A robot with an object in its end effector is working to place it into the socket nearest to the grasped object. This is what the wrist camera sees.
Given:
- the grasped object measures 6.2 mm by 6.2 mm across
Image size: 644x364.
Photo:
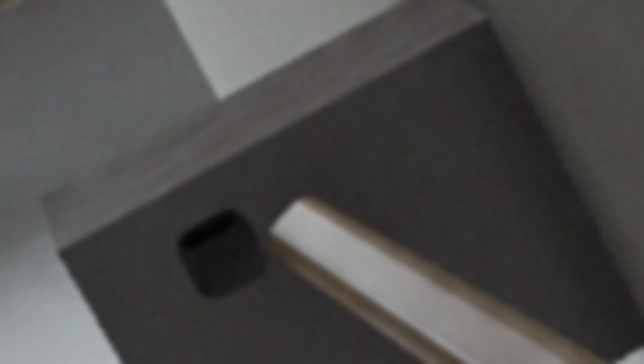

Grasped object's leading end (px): (307, 235)
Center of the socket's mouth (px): (222, 254)
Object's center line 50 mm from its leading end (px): (422, 308)
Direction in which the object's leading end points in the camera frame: [-0.29, -0.12, 0.95]
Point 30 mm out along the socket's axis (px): (257, 311)
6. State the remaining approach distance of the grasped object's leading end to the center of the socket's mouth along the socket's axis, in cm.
Hard to tell when looking along the axis: probably 0.40 to 3.70 cm. A look from the side would settle it.
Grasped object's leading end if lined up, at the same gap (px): (251, 301)
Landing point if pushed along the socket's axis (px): (274, 193)
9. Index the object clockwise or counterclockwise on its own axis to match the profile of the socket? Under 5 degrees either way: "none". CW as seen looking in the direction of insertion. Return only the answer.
Clockwise
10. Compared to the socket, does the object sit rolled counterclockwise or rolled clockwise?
Counterclockwise
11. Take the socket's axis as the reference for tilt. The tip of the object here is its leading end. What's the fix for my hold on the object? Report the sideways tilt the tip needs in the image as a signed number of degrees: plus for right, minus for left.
3°
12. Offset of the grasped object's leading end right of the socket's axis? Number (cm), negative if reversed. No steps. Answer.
+0.53
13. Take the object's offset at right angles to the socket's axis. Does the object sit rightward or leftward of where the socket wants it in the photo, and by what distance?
Rightward, 5.3 mm
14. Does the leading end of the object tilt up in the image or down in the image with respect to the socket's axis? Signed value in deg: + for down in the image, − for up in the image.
+3
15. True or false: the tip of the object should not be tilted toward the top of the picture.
False
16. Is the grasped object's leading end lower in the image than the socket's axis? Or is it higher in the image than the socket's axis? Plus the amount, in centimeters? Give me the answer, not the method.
Higher, 0.60 cm
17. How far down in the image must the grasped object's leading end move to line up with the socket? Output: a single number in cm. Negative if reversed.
+0.60
